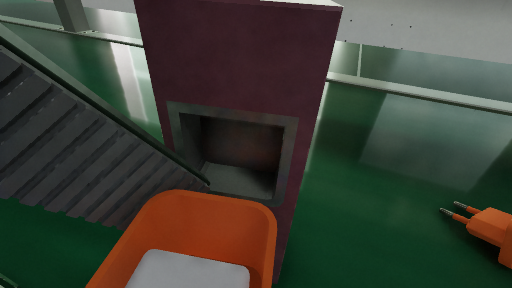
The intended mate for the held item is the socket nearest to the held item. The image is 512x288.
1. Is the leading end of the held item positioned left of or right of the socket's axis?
right
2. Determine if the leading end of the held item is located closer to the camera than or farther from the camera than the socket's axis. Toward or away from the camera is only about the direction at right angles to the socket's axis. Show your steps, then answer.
Leading end at [219, 231], socket at [231, 160]
Gap along the axis ≈ 20.4 mm
Pushed straight in, it lands at [235, 183]
Its miss has a component of 20.0 px farther from the camera
Scale that way ≈ 2.0 px/mm
Offset = 20.0 / 2.0 = 10.0 mm
So: farther
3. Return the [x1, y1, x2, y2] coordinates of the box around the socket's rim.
[178, 112, 285, 200]
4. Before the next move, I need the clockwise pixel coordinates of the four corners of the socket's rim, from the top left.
[178, 112], [285, 126], [274, 200], [190, 186]
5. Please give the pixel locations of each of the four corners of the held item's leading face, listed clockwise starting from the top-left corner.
[167, 187], [269, 203], [261, 266], [183, 251]
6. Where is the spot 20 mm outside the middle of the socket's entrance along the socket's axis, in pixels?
[212, 205]
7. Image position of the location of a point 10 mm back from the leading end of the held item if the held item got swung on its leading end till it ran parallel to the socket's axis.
[208, 263]
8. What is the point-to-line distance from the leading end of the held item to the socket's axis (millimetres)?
11.0 mm
